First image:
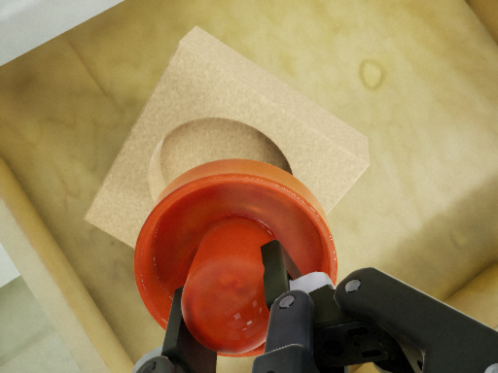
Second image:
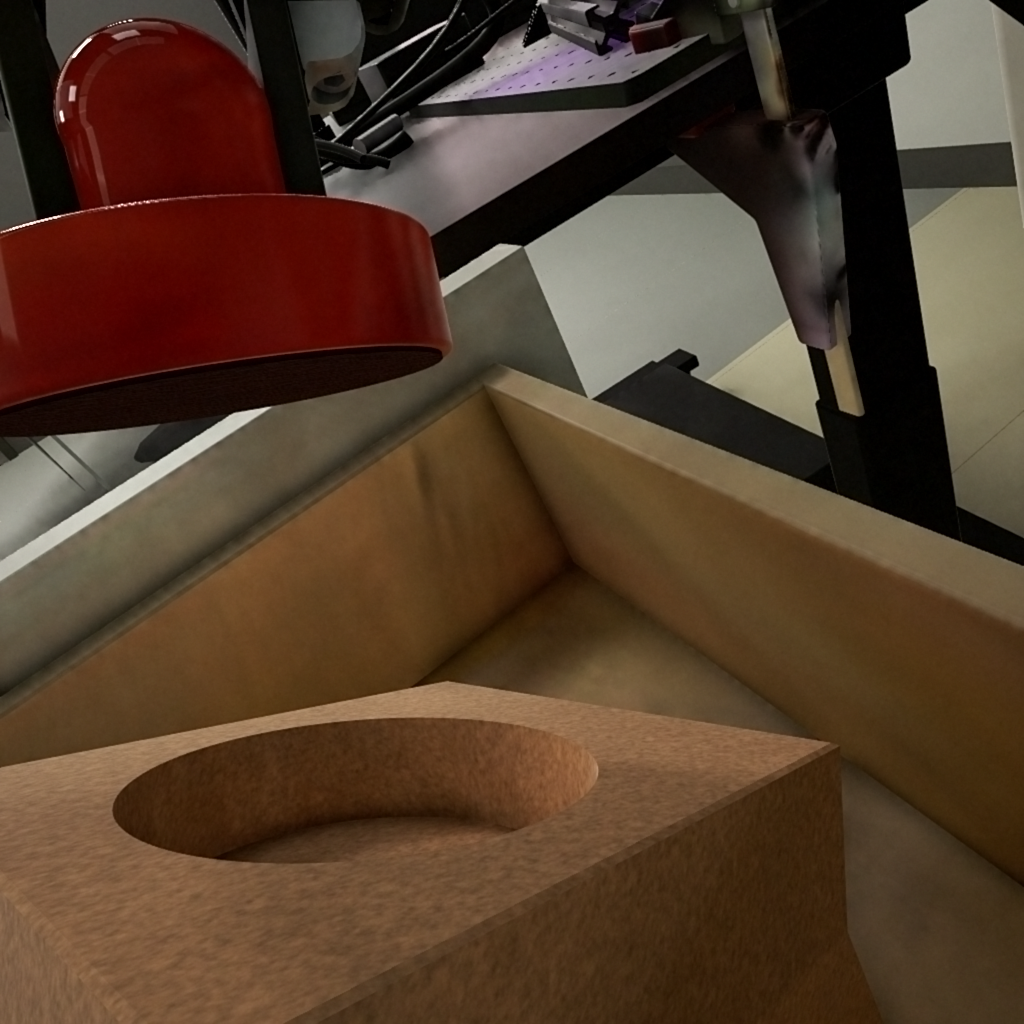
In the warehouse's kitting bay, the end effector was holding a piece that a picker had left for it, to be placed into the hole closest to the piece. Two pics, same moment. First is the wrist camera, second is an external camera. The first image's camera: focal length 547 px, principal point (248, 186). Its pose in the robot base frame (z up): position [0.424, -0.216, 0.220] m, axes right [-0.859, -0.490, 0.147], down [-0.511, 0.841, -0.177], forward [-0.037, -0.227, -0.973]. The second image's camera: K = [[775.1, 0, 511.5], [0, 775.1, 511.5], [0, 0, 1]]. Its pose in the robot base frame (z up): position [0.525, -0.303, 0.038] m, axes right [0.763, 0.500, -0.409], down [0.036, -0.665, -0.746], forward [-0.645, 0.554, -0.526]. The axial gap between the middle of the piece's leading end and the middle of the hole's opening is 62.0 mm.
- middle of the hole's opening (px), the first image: (220, 187)
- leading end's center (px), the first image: (237, 248)
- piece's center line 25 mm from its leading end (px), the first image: (234, 278)
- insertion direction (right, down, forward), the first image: [0.15, -0.48, 0.86]
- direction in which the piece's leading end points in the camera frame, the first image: [0.02, -0.32, 0.95]
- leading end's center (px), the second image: (231, 396)
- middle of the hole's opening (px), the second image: (368, 769)
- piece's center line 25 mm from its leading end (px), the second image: (195, 242)
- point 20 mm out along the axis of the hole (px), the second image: (366, 647)
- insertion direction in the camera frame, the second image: [0.02, 1.00, -0.04]
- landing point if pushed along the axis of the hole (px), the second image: (234, 778)
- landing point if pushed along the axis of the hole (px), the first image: (259, 176)
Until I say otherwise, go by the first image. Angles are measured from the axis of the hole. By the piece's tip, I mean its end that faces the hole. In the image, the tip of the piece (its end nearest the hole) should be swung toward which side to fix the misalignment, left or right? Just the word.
right
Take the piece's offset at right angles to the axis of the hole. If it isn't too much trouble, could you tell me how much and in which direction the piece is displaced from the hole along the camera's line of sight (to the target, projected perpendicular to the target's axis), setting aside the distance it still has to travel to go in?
14 mm toward the camera
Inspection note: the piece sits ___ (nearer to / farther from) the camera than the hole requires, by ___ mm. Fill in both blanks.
Nearer to, 14 mm
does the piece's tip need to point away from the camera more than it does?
no
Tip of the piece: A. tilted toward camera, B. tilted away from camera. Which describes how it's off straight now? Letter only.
B
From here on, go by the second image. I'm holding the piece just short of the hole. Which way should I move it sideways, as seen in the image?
Right.
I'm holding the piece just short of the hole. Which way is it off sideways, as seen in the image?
Left.
